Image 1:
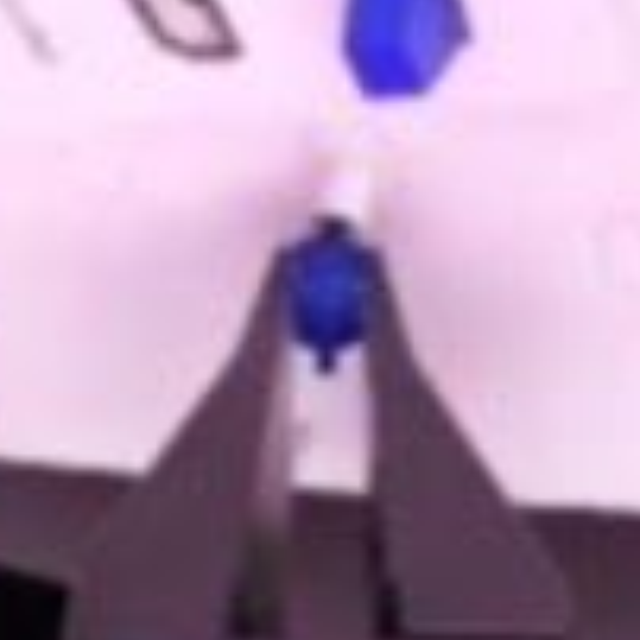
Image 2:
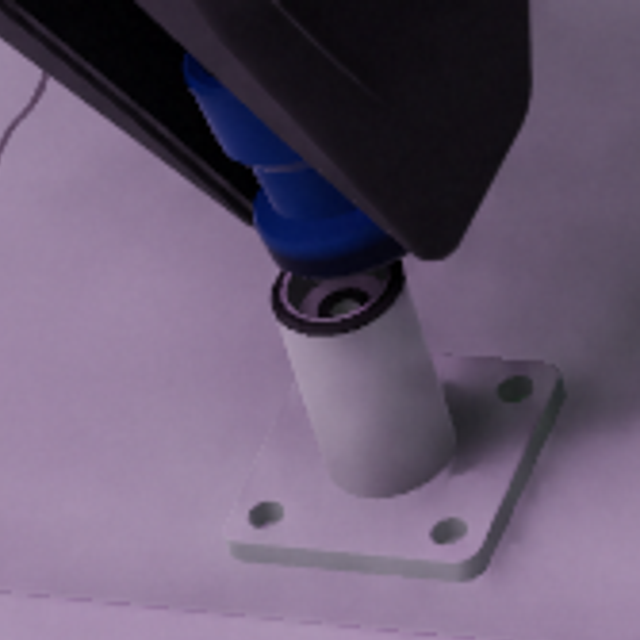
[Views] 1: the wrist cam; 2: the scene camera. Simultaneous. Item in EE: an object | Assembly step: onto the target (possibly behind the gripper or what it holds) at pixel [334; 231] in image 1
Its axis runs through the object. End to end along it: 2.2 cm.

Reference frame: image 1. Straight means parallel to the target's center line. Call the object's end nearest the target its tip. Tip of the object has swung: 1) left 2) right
1

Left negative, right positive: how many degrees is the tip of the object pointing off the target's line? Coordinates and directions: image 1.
-12°

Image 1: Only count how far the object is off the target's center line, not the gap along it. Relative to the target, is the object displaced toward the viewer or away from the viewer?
Away from the viewer

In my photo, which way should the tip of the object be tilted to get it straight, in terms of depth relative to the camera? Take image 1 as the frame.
Toward the camera
